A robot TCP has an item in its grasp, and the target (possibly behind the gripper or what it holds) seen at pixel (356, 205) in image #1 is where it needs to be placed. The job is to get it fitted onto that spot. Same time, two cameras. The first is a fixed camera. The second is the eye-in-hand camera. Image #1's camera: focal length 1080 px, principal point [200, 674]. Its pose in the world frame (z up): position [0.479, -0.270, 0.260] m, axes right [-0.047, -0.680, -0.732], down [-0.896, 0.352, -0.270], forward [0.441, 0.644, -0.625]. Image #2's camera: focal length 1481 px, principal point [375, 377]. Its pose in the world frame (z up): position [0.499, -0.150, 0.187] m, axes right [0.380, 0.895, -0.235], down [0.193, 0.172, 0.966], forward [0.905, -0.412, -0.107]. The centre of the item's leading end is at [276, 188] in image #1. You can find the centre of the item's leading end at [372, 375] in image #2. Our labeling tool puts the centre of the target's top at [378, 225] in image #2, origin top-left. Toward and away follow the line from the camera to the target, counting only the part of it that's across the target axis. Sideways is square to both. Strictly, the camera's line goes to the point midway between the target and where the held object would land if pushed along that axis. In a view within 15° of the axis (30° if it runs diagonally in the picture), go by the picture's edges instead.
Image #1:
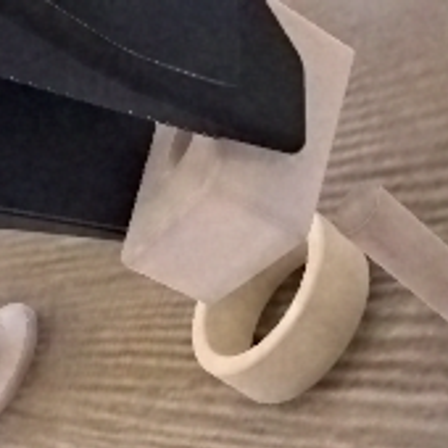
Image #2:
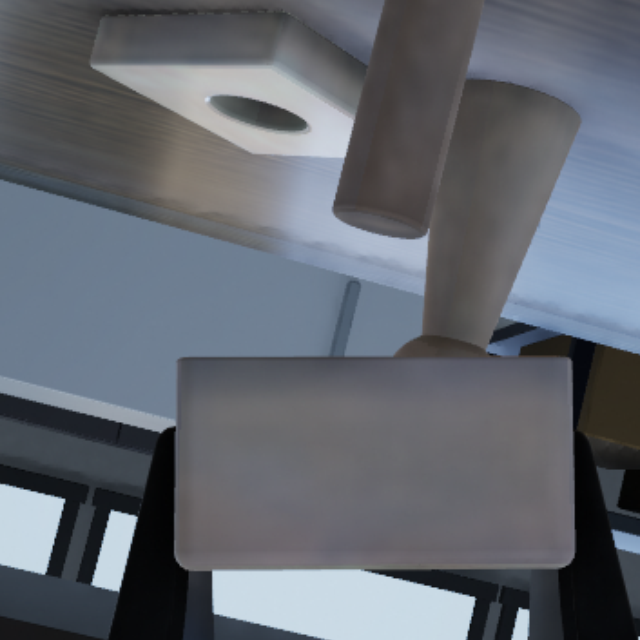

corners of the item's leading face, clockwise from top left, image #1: [249, 148], [357, 45], [309, 238], [206, 312]
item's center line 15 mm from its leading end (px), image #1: [186, 138]
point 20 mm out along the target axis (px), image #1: [264, 128]
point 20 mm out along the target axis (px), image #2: [323, 446]
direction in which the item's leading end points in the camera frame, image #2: [-0.01, -1.00, 0.10]
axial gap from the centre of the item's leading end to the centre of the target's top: 0.0134 m
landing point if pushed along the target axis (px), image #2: [409, 222]
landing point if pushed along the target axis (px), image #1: [336, 237]
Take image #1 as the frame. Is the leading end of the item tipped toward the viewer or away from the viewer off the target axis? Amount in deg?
toward, 11 deg
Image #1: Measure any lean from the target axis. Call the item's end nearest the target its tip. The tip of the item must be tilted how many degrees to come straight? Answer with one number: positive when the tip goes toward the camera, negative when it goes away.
-11°
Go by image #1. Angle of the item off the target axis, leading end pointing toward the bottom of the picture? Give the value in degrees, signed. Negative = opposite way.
-9
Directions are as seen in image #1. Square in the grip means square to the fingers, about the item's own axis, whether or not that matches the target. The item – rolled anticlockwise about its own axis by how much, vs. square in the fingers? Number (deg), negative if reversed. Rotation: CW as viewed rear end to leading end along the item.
-1
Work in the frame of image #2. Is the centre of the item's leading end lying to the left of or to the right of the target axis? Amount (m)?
right, 0.0026 m
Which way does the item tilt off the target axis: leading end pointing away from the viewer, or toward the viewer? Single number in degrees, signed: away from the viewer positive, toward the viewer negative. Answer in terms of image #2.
0
